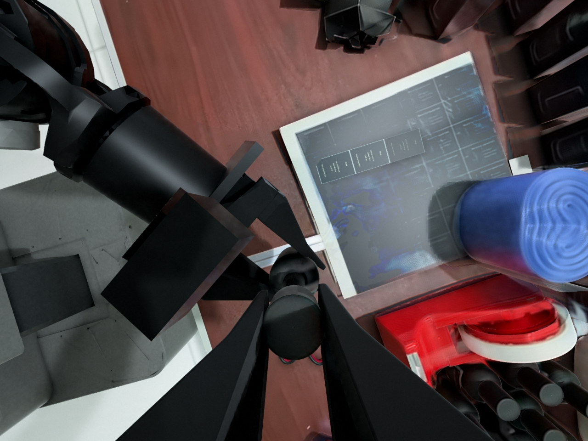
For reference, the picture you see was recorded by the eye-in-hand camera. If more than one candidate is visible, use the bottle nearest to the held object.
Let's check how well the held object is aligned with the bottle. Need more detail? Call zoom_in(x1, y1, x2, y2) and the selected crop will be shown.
zoom_in(240, 250, 360, 370)
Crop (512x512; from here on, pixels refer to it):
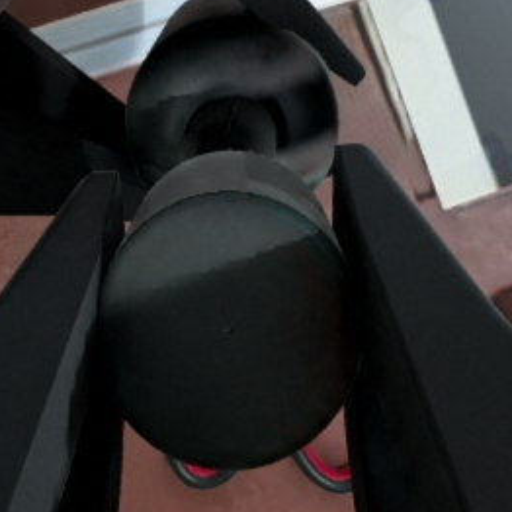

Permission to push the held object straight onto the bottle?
No. Tilt the held object's tail end 8.7° away from the viewer, pivoting on its leading end. Shift the held object 2.3 mm to the left and 5.0 mm away from the viewer. Then guide it straight on.

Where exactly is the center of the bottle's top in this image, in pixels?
[223, 179]

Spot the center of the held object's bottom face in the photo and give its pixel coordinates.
[231, 256]

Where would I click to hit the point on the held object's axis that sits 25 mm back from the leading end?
[229, 320]

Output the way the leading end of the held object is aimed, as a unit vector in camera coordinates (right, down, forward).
[0.01, 0.12, 0.99]

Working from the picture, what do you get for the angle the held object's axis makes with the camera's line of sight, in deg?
11.2°

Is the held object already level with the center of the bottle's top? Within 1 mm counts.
No

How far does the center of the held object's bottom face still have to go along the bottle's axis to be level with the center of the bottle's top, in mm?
42.0 mm

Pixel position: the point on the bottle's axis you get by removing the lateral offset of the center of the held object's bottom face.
[200, 300]

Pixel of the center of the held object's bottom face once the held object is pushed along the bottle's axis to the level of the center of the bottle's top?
[245, 146]

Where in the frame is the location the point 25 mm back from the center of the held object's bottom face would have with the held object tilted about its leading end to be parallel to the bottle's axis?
[216, 368]
